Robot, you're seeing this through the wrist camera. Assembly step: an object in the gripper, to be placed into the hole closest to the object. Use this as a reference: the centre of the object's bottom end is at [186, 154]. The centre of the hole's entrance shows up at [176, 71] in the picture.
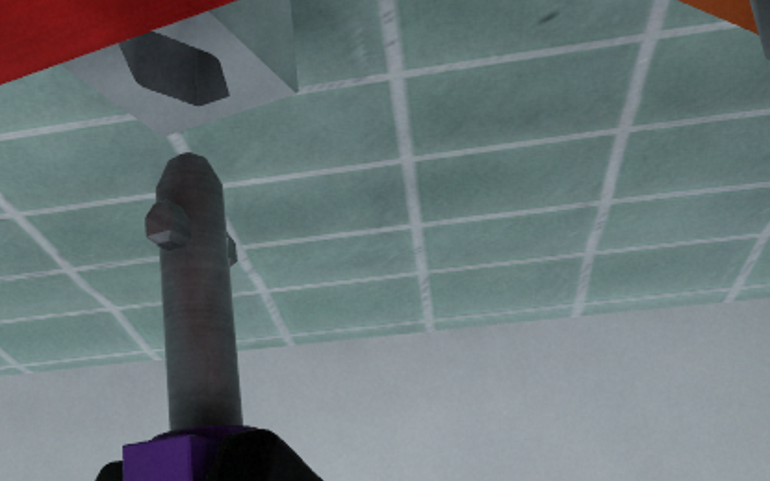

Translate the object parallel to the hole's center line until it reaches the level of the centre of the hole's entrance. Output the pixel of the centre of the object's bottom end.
[183, 78]
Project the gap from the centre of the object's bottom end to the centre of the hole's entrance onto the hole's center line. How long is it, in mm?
12 mm
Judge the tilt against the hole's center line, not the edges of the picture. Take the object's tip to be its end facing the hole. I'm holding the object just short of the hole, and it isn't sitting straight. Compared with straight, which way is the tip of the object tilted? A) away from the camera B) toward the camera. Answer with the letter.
B
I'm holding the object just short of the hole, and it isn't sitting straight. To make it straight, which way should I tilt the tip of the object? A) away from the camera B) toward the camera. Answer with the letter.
A
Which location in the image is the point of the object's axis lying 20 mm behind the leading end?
[197, 297]
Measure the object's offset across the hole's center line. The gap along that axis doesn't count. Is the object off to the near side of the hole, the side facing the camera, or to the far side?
far
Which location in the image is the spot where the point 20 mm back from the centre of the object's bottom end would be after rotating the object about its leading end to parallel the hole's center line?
[192, 295]
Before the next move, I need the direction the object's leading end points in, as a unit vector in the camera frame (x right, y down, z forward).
[-0.08, -0.92, 0.38]
